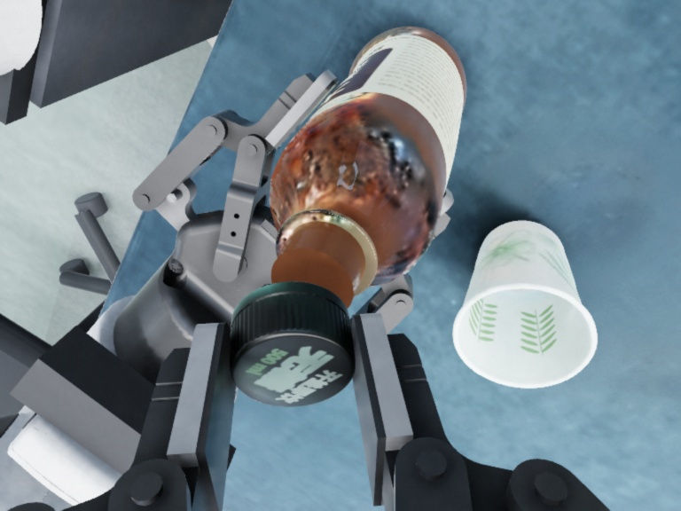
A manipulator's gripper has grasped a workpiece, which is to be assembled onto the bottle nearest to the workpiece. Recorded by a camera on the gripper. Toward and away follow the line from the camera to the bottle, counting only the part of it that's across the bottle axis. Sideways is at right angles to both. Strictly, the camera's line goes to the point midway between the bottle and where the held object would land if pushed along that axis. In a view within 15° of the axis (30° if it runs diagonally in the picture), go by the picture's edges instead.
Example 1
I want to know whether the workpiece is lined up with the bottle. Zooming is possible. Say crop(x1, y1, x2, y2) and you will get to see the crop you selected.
crop(170, 170, 390, 390)
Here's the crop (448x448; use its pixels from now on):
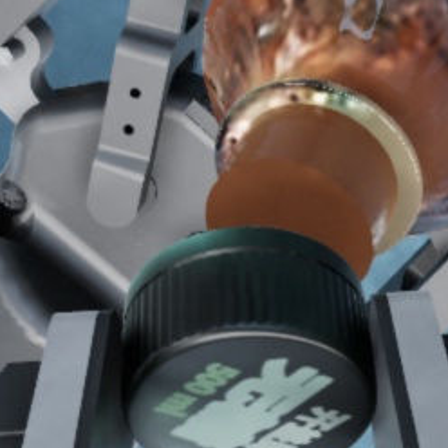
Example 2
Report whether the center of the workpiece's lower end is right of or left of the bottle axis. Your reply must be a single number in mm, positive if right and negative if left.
0
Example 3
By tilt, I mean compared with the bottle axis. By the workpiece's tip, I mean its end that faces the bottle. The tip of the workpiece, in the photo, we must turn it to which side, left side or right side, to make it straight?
right
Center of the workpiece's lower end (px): [246, 310]
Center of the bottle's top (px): [287, 234]
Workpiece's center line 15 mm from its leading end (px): [248, 407]
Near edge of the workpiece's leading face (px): [289, 229]
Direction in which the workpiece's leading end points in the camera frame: [-0.09, -0.66, 0.75]
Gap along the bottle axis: 16 mm
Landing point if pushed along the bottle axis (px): [288, 235]
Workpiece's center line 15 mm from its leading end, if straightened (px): [200, 393]
